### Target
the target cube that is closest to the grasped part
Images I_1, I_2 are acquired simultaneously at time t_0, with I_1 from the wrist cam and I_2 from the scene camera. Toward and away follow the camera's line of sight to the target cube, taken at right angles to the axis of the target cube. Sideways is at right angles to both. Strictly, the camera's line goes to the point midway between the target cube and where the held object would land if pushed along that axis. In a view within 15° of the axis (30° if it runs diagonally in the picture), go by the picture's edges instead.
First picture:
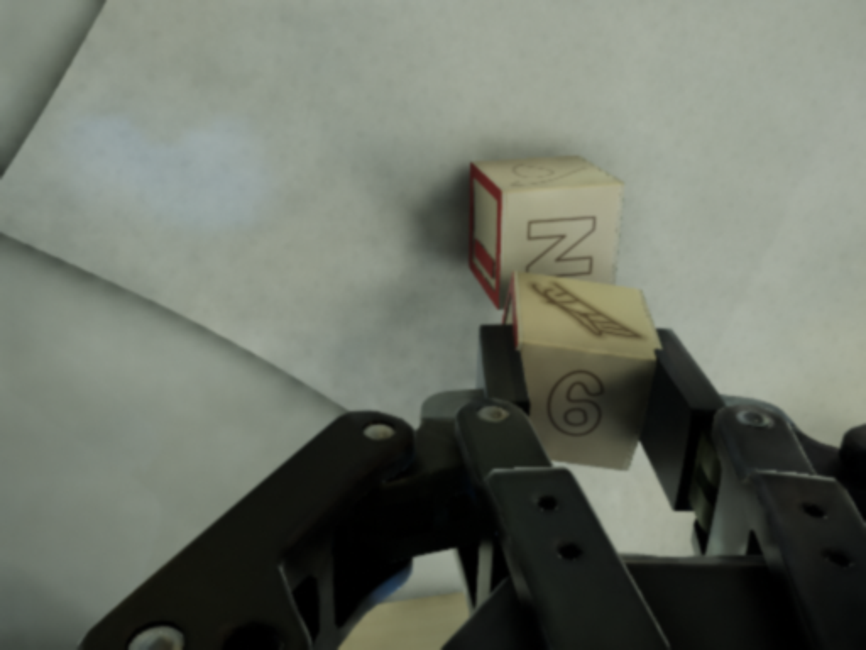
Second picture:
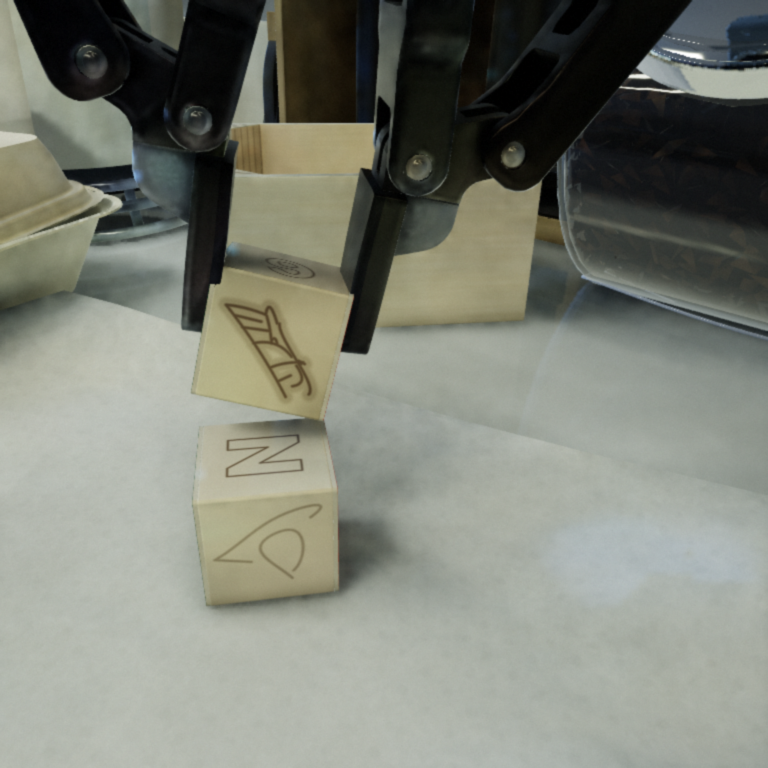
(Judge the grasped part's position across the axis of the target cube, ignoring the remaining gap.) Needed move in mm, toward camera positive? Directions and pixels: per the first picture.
13.3 mm

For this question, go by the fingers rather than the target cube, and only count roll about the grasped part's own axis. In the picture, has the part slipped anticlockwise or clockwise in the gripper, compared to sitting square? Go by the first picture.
clockwise

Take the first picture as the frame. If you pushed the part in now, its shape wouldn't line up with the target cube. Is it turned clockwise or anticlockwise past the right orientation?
It's turned clockwise past it.

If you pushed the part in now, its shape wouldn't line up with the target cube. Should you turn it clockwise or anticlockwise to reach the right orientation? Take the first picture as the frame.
Turn it anticlockwise.

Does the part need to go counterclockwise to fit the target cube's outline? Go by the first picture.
Yes

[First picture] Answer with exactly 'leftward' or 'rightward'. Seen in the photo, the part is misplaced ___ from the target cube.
leftward

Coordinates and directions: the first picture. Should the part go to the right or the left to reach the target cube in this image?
The right

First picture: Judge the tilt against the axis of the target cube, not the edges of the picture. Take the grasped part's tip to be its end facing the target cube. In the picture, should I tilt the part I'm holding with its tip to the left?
Yes

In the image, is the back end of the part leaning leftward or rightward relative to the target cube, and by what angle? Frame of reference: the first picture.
Leftward, 15°
